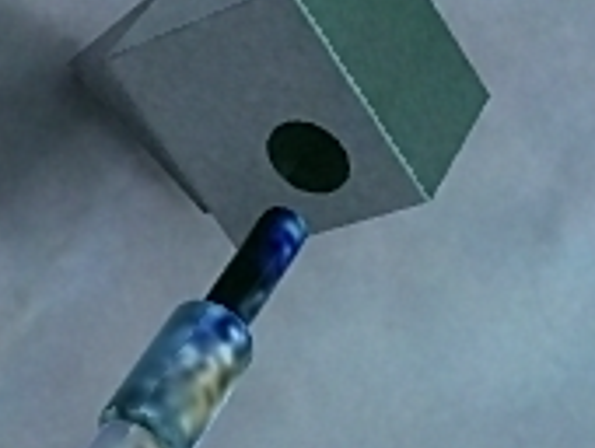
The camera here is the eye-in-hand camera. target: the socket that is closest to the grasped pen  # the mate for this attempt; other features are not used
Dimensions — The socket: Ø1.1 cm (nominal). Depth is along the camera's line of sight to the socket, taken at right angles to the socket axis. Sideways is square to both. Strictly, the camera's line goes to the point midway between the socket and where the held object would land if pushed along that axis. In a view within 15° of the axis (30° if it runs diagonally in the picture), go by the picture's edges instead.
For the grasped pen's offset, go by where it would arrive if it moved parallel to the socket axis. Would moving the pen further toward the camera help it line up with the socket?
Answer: No
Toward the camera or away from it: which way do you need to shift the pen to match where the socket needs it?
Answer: Away
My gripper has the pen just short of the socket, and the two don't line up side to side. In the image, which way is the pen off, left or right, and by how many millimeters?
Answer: Right, 2.2 mm
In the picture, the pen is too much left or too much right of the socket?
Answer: Too much right
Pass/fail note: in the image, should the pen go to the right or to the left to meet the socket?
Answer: To the left
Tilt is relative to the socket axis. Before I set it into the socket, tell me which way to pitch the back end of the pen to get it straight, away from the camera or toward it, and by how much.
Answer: Toward the camera by 2°
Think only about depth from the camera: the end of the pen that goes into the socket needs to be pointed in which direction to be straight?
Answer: Away from the camera
